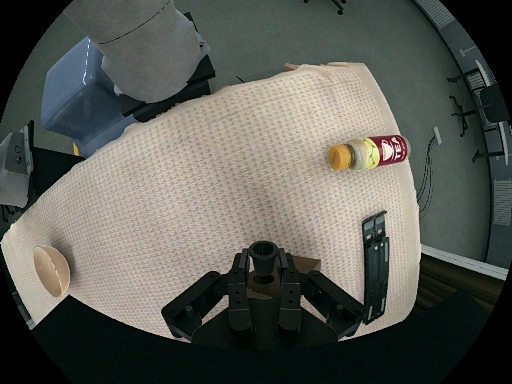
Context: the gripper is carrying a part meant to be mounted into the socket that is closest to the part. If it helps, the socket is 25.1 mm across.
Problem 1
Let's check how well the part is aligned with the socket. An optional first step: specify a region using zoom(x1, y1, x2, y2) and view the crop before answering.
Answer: zoom(200, 230, 300, 330)
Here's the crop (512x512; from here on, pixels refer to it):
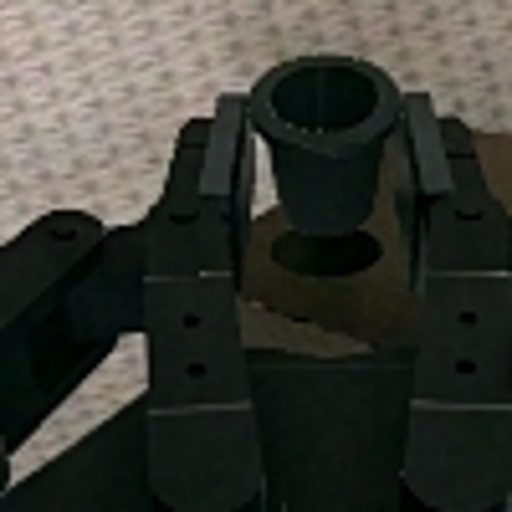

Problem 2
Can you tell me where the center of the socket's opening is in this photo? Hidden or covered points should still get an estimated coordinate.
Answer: (325, 249)

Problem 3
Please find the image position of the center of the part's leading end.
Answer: (326, 205)

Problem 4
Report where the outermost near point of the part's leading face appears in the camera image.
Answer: (327, 240)

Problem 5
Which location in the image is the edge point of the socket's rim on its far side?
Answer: (325, 224)

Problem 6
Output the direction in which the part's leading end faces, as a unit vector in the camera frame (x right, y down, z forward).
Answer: [0.04, 0.93, 0.36]

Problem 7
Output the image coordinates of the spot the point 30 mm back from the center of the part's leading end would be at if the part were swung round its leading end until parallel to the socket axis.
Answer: (326, 73)

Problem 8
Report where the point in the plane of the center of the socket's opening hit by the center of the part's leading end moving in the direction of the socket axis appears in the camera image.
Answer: (326, 262)

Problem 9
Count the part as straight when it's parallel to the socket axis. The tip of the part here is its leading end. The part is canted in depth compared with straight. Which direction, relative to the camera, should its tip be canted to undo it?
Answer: Toward the camera

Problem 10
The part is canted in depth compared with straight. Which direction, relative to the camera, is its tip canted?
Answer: Away from the camera

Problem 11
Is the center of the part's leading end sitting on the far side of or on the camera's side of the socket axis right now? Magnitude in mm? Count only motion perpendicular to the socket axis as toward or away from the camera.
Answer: Hard to tell from this view: probably between 14.0 mm to the camera's side and 3.0 mm to the camera's side. A closer look or another angle would help.

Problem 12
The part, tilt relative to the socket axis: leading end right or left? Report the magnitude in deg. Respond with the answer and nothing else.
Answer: right, 1°
